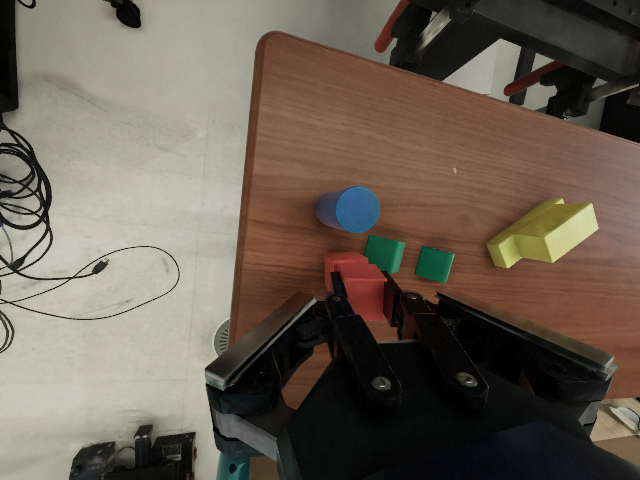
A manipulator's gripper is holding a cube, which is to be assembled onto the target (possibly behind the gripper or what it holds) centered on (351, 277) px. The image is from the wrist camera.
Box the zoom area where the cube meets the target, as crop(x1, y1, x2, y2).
crop(320, 220, 420, 320)
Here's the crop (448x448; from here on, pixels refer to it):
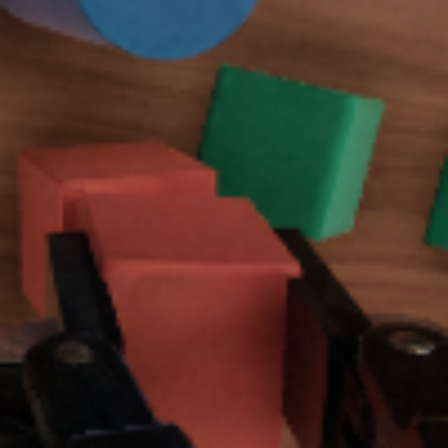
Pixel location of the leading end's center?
(157, 276)
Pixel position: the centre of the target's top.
(141, 258)
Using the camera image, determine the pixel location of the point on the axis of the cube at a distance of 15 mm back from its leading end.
(173, 314)
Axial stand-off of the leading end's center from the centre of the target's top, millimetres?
5.9 mm
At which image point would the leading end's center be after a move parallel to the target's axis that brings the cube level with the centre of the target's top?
(145, 265)
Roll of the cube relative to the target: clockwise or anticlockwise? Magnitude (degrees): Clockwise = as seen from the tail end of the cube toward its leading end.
3.7° clockwise
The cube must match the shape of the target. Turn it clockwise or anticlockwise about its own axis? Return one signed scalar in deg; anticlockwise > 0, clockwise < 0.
3.7
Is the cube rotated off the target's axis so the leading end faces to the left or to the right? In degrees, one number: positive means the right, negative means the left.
11.2
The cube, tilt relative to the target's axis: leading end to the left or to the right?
Right
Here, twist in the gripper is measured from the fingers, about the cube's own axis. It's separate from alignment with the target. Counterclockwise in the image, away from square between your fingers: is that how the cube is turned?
No
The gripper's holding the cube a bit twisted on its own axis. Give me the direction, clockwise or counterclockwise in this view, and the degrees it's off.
Clockwise, 3.5°
